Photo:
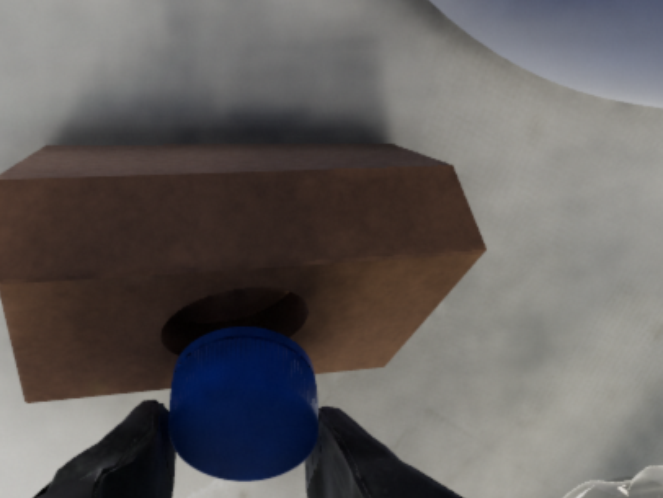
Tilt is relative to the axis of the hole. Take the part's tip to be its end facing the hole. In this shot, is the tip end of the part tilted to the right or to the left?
It's tilted to the right.
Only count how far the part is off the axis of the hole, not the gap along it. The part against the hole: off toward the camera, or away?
away
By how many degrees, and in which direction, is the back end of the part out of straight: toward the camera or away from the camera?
24°, toward the camera
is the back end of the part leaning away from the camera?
no
